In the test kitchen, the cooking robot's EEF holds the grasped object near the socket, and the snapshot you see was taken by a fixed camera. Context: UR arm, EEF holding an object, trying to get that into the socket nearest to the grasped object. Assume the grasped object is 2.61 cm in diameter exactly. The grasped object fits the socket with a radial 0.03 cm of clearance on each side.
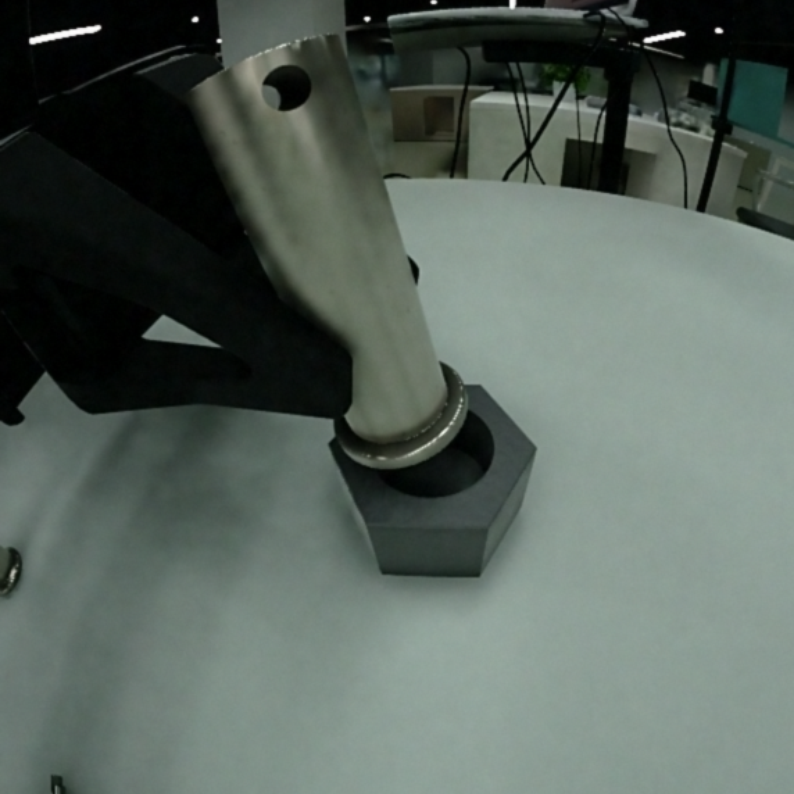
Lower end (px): (401, 413)
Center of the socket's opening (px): (431, 444)
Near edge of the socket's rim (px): (436, 497)
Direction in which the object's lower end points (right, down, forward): [0.21, 0.63, 0.75]
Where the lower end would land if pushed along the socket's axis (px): (405, 448)
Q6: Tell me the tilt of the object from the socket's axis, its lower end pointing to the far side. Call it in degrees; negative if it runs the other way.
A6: 2
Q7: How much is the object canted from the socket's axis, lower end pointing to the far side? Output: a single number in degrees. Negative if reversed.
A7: 2
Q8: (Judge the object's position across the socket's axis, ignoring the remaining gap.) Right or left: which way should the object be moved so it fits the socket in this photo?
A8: right
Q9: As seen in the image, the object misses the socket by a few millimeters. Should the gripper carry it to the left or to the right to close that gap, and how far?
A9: To the right, 6 mm
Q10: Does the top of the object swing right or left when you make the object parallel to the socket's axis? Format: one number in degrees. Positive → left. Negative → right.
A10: -12
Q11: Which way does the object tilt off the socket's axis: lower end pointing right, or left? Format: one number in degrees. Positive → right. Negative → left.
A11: 12
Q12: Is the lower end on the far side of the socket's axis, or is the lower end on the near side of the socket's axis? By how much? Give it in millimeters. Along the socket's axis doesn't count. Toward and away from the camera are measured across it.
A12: 0 mm
